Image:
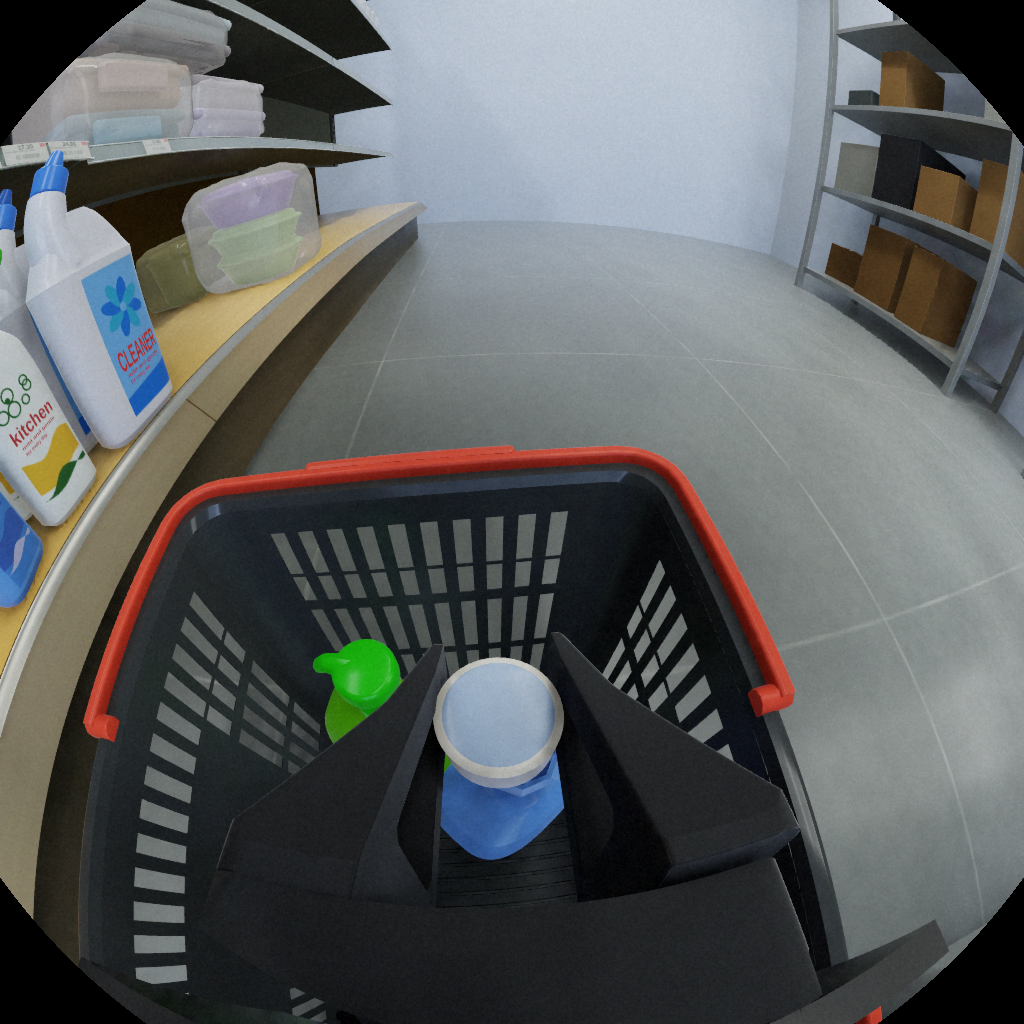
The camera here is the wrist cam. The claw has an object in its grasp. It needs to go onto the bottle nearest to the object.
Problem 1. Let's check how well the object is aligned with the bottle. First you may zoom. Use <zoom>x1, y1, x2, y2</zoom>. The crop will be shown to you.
<zoom>420, 640, 640, 860</zoom>
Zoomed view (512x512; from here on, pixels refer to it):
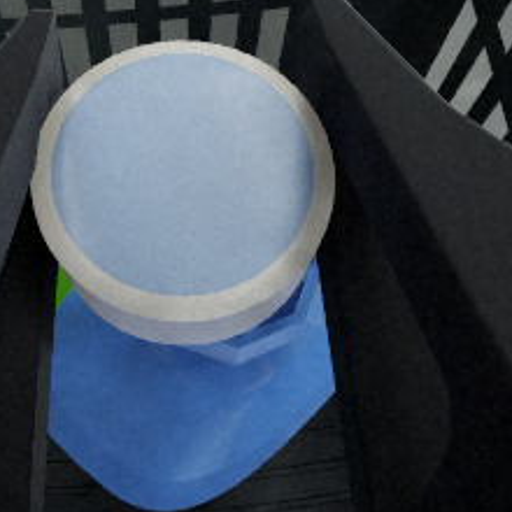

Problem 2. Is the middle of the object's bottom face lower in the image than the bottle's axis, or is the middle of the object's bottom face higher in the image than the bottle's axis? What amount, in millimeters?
Lower, 0.3 mm

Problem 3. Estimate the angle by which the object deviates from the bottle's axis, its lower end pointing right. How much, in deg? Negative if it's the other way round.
0

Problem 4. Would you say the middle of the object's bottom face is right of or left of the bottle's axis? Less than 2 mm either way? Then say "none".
Left

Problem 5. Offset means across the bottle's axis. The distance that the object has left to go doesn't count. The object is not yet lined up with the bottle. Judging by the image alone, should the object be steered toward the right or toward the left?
Toward the right

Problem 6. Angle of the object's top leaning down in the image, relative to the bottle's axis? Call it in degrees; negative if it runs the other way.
2
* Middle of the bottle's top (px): (235, 261)
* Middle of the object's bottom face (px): (185, 223)
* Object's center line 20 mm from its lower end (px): (182, 174)
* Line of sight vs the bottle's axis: 14°
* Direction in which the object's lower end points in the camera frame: [-0.01, 0.69, 0.72]
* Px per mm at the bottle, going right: 7.6
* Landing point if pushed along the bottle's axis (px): (187, 263)
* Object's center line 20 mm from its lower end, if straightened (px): (181, 169)
